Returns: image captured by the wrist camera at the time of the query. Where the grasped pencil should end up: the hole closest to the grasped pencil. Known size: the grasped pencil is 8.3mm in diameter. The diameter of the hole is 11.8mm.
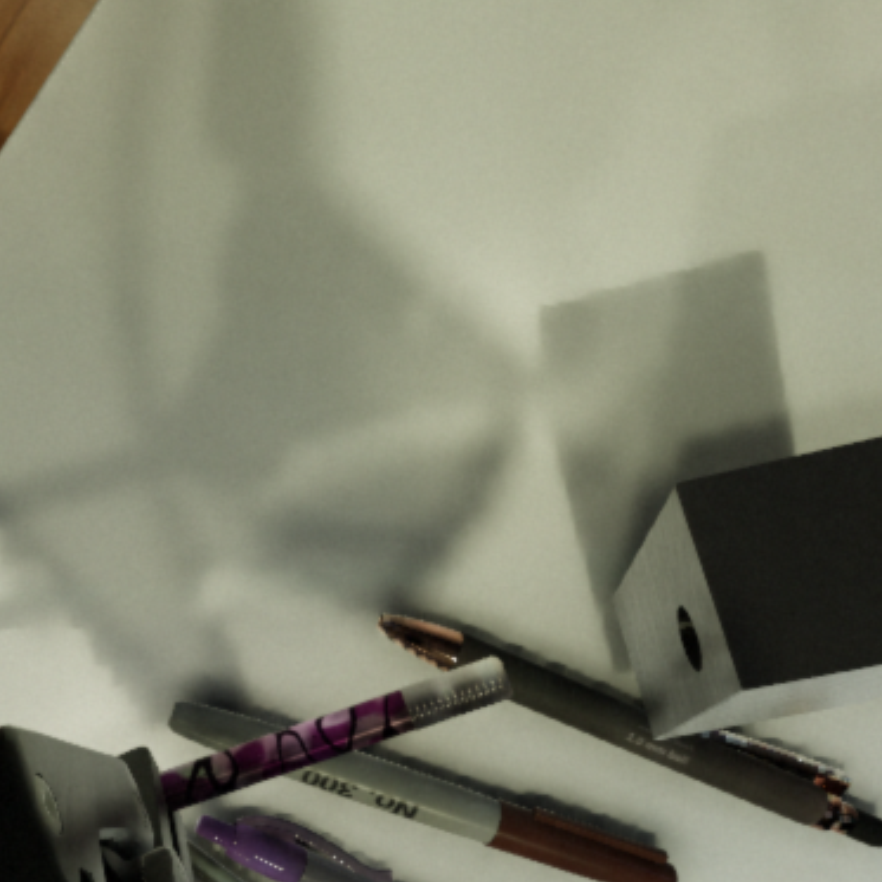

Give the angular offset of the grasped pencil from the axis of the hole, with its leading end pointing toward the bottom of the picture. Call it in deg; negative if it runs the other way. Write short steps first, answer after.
Leading end at (505, 675)
50 mm back along its center line: (248, 763)
If it were straight, that would be at (241, 728)
The difference has a component of 36.0 px toward the bottom of the picture
At about 5.37 px/mm, that's 36.0 / 5.37 = 6.7 mm
Its back end leans asin(6.7 / 50) = 8° that way, so its leading end points toward the top of the picture
Answer: -8
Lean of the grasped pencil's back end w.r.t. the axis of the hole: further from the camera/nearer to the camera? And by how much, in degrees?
nearer, 2°
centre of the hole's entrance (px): (689, 638)
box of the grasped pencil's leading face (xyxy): [496, 654, 514, 697]
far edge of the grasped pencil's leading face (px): (502, 676)
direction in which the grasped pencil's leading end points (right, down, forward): [0.93, -0.35, -0.13]
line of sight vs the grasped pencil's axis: 84°
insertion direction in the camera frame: [0.96, -0.23, -0.19]
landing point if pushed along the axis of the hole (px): (686, 639)
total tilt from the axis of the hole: 8°
